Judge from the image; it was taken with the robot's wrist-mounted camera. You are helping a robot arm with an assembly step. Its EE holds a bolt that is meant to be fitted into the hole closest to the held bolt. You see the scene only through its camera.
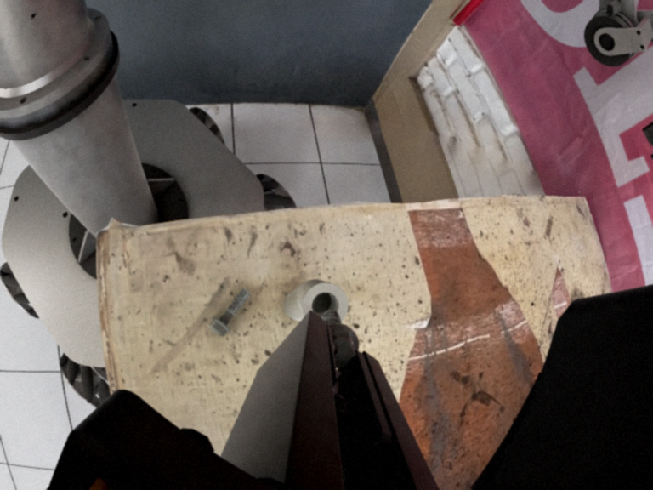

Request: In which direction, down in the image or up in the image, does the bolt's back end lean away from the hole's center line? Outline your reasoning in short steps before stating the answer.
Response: Leading end at (330, 318)
20 mm back along its center line: (333, 334)
If it were straight, that would be at (339, 326)
The difference has a component of 7.7 px down in the image
At about 2.68 px/mm, that's 7.7 / 2.68 = 2.9 mm
Its back end leans asin(2.9 / 20) = 8° that way, so its leading end points up in the image
Answer: Down

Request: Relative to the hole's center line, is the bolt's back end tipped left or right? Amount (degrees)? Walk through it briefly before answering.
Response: Leading end at (330, 318)
20 mm back along its center line: (333, 334)
If it were straight, that would be at (339, 326)
The difference has a component of 6.0 px left
At about 2.71 px/mm, that's 6.0 / 2.71 = 2.2 mm
Its back end leans asin(2.2 / 20) = 6° that way, so its leading end points right
Answer: 6 deg left

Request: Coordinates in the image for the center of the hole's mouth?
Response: (325, 305)

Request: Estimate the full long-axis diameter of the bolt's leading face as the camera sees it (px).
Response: 18

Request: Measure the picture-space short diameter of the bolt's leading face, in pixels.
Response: 17

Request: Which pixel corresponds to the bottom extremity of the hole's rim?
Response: (325, 319)

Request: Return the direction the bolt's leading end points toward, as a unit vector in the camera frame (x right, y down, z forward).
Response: [-0.04, -0.07, 1.00]

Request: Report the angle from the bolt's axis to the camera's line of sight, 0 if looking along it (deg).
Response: 18

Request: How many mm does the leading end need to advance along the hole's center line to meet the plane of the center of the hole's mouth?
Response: Unclear from nearly end-on: about 21 to 38 mm. A side view would settle it.

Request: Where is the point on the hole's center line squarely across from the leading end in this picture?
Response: (334, 312)

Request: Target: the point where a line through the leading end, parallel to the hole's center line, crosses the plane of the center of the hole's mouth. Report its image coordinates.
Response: (322, 310)

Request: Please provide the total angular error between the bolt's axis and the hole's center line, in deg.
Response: 10
